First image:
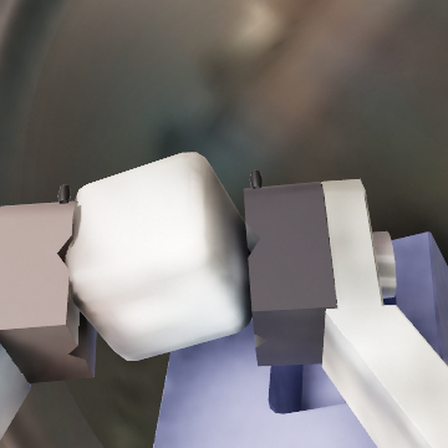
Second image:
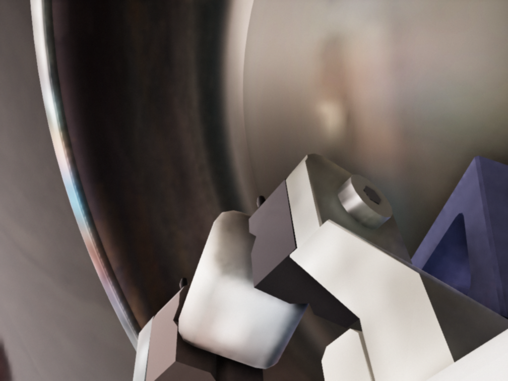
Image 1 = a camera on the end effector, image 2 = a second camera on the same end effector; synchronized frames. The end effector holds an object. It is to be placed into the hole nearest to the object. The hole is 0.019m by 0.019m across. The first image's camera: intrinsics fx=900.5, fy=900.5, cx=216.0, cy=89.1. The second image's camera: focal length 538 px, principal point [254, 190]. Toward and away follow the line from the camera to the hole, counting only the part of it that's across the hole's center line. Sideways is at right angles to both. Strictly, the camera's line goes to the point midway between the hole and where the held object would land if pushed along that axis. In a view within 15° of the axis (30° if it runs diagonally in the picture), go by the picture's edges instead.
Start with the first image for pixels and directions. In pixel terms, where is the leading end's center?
[191, 298]
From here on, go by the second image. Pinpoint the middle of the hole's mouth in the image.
[438, 284]
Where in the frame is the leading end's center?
[297, 305]
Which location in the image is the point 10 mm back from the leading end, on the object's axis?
[242, 286]
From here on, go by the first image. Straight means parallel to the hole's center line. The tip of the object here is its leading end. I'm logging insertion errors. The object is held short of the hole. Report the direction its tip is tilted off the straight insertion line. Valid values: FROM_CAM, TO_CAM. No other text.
FROM_CAM
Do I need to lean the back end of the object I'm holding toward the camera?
No.
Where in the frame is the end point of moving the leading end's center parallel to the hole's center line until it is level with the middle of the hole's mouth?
[256, 383]
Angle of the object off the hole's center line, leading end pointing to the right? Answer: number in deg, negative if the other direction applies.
-2
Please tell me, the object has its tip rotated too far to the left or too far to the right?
Too far to the left.
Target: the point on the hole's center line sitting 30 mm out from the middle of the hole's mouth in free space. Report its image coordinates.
[240, 203]
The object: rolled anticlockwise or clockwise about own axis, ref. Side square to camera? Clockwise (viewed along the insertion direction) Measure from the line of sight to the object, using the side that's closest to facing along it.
clockwise
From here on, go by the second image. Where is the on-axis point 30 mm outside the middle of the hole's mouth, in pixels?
[263, 223]
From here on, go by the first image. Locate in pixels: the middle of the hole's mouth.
[332, 345]
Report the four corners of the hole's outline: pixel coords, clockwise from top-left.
[275, 304], [395, 278], [401, 394], [266, 417]
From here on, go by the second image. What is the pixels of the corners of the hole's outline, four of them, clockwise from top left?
[462, 206], [472, 290], [414, 365], [414, 280]
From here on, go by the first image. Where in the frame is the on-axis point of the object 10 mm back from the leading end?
[158, 251]
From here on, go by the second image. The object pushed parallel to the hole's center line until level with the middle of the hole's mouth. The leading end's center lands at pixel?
[409, 344]
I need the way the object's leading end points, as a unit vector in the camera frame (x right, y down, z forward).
[0.94, 0.34, 0.05]
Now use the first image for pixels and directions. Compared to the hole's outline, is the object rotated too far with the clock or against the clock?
against
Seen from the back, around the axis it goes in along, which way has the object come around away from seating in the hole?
Counterclockwise
